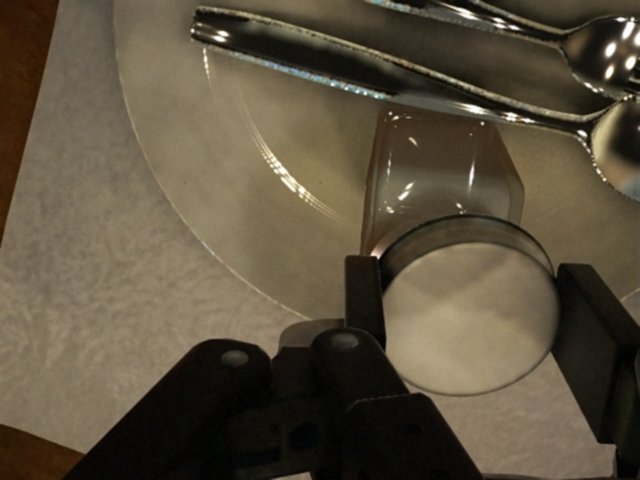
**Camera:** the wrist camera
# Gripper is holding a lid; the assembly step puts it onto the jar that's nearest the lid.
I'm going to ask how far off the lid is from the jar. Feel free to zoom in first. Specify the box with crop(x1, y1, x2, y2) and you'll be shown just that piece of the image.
crop(220, 90, 600, 470)
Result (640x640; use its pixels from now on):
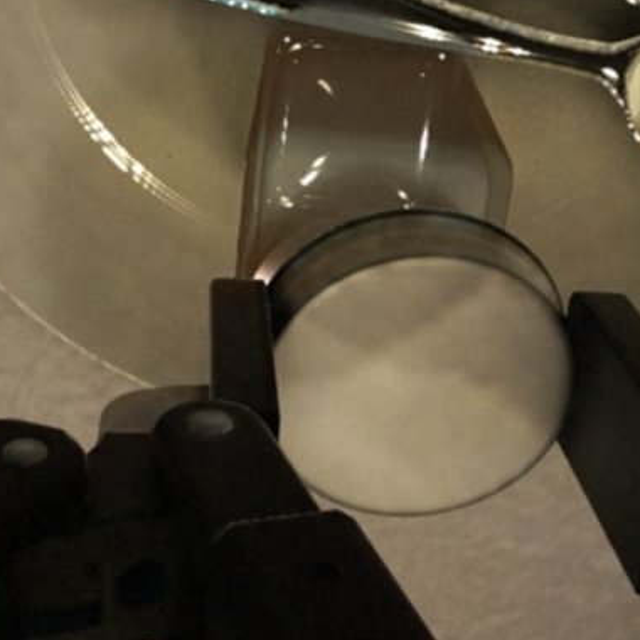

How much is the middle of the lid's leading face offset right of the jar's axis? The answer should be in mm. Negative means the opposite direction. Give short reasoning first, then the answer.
Leading end at x=403, y=347, jar at x=370, y=329
Gap along the axis ≈ 7.5 mm
Pushed straight on, it lands at x=400, y=324
Its miss has a component of 30.0 px right
Scale that way ≈ 7.03 px/mm
Offset = 30.0 / 7.03 = 4.3 mm
=> 4.3

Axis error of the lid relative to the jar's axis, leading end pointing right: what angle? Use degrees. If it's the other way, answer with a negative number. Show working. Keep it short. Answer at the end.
Leading end at x=403, y=347
10 mm back along its center line: x=415, y=388
If it were straight, that would be at x=407, y=381
The difference has a component of 7.0 px right
At about 7.76 px/mm, that's 7.0 / 7.76 = 0.9 mm
Its back end leans asin(0.9 / 10) = 5° that way, so its leading end points left
=> -5

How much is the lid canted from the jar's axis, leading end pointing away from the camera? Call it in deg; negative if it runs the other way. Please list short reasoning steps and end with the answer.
If it were straight, the lid would be seen about 26° from end-on
It's seen about 34° from end-on
Its back end leans 34 - 26 = 8° away from the camera, so its leading end points towards the camera
=> -8
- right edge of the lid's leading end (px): x=564, y=326
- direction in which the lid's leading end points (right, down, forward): [0.01, -0.47, 0.88]
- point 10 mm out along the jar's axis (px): x=373, y=360
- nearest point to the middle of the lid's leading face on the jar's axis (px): x=372, y=352
